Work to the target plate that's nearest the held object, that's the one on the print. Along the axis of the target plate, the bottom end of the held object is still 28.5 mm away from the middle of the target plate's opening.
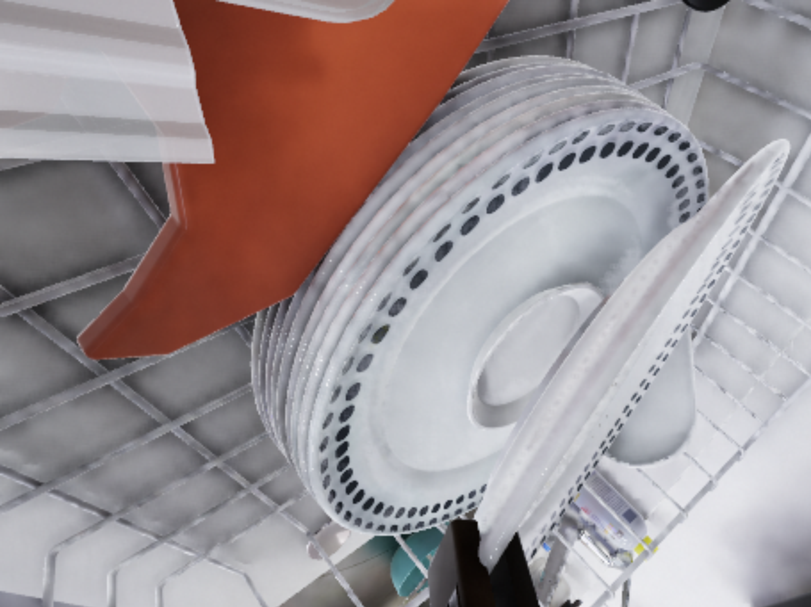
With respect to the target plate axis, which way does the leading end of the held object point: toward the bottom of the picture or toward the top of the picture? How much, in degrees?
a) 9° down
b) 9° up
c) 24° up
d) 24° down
a
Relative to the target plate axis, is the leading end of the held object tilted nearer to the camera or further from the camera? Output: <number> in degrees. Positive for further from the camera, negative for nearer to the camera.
-10
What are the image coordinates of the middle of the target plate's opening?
(547, 372)
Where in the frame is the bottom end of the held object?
(569, 397)
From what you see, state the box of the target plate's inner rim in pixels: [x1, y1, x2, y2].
[320, 125, 701, 531]
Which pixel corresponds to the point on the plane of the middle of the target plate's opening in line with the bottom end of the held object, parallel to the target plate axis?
(532, 362)
